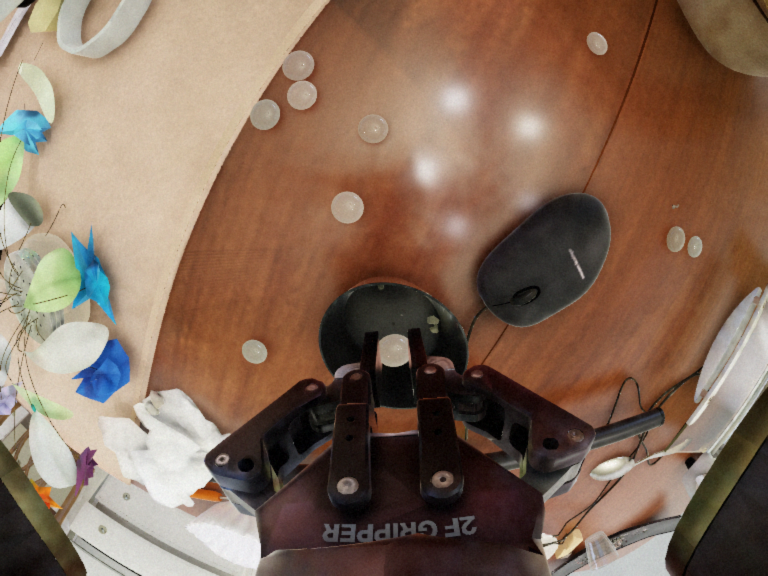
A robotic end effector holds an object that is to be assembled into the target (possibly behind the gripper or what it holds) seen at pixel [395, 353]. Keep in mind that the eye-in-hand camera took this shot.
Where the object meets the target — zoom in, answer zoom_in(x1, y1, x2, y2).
zoom_in(270, 200, 530, 460)
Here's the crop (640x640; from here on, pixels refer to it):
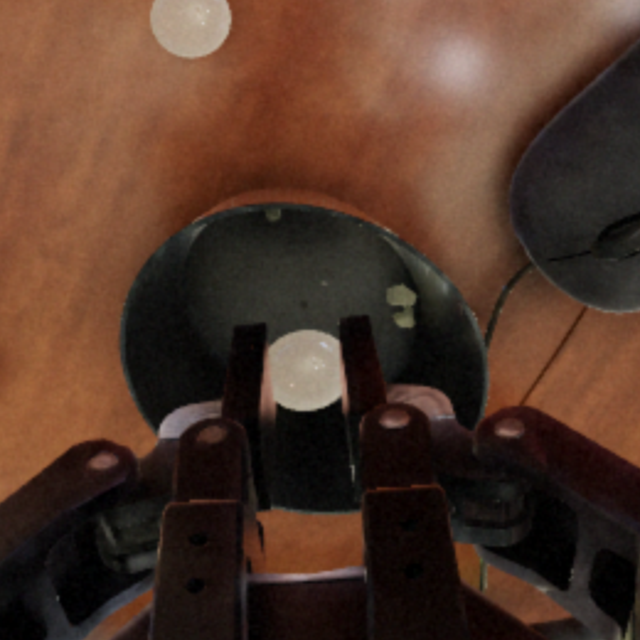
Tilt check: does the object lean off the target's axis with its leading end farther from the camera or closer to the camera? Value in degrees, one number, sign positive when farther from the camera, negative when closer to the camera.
-6
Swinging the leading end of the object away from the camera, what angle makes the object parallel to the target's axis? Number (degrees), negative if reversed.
6
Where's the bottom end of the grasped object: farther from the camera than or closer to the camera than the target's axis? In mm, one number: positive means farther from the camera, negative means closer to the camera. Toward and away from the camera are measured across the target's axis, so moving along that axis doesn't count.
-10.0
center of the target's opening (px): [308, 378]
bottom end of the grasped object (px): [305, 359]
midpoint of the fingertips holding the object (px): [305, 362]
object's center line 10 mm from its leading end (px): [307, 387]
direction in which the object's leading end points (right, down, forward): [-0.01, -0.45, 0.89]
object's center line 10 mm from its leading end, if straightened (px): [306, 384]
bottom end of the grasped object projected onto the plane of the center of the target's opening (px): [304, 341]
